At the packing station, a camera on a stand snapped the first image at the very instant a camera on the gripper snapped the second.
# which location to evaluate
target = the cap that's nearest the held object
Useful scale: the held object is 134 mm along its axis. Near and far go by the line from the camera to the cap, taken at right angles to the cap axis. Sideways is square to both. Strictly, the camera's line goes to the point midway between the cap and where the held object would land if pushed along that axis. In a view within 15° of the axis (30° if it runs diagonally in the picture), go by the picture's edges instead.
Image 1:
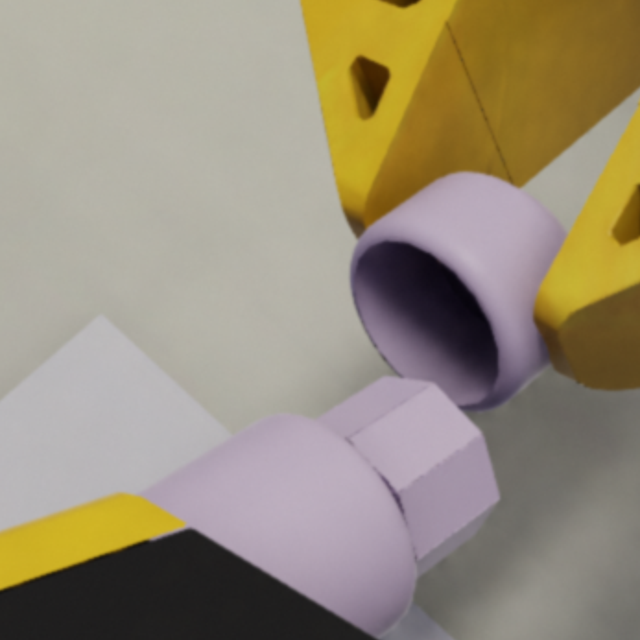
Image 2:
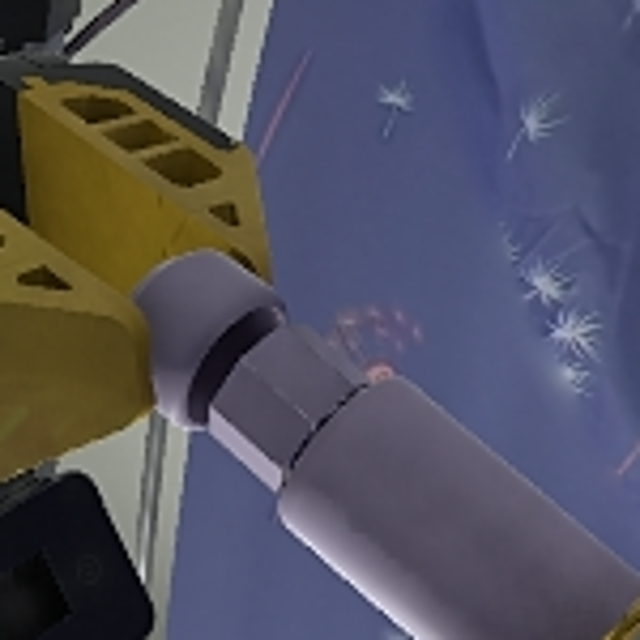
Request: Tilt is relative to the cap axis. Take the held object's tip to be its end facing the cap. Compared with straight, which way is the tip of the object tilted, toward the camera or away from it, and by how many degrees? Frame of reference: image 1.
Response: Away from the camera, 4°
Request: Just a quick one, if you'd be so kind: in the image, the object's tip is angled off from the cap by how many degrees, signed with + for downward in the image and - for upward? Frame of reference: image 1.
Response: +5°
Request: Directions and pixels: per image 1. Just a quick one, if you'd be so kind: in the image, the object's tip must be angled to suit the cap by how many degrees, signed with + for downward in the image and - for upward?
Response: -5°
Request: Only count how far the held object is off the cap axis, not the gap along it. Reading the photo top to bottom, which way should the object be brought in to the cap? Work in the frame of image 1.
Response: Toward the top
